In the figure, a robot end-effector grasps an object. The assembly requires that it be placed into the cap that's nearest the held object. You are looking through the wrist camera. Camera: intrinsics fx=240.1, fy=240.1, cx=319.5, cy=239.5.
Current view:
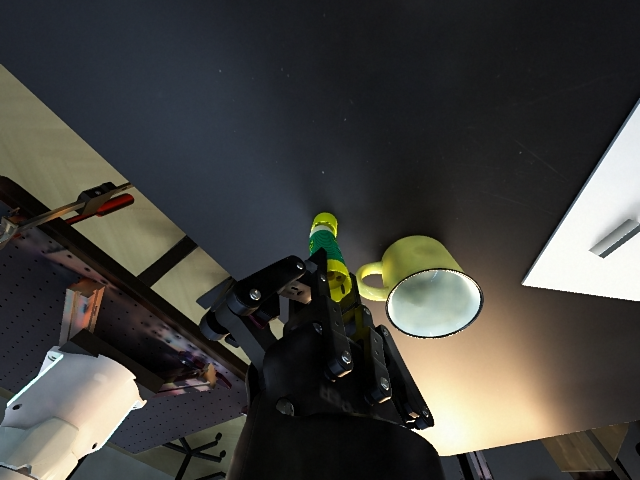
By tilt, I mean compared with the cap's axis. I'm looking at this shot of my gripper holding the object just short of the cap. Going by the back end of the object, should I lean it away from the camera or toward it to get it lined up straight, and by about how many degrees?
Away from the camera, 8°

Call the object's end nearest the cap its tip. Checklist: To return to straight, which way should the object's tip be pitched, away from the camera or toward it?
The tip should be pitched 8° toward the camera.

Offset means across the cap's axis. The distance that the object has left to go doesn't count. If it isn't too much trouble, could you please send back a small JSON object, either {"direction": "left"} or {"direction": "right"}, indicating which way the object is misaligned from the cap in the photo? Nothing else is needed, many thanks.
{"direction": "left"}

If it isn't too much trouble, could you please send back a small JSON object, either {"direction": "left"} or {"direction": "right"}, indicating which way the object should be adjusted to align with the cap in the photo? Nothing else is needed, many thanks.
{"direction": "right"}

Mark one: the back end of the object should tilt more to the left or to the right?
left

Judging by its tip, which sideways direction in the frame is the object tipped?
Left
